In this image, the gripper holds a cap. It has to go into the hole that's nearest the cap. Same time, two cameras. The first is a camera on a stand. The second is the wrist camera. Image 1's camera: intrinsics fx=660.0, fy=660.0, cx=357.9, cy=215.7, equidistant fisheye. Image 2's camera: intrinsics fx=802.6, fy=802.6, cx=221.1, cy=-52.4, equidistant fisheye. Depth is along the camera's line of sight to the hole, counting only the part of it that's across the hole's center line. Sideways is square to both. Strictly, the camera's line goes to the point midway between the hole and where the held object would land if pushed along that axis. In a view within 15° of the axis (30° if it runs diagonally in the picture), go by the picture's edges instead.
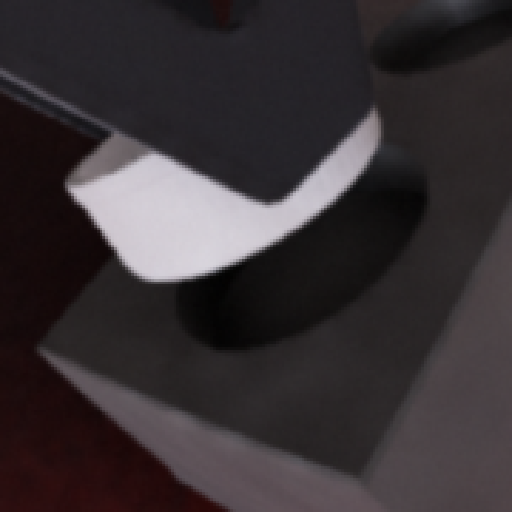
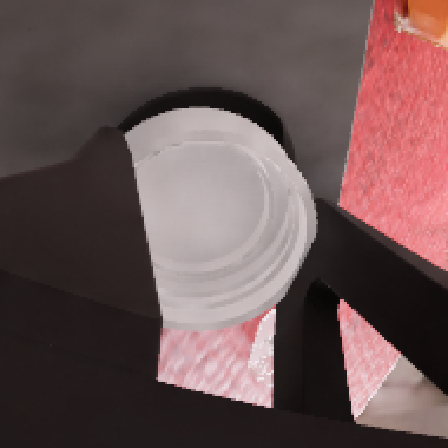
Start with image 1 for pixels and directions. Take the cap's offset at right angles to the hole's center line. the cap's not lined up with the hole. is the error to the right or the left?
to the left
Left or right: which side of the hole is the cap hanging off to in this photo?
left
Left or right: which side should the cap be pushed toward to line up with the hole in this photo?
right
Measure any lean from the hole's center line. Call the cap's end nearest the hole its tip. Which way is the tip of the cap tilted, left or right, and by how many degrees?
Left, 4 degrees
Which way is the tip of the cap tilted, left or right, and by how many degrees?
Left, 4 degrees
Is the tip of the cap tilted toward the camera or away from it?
toward
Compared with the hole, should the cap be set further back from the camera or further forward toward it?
Further forward
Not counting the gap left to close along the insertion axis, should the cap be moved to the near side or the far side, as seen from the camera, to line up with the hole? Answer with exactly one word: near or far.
near
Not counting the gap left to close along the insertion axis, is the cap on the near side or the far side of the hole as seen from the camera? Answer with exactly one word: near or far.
far
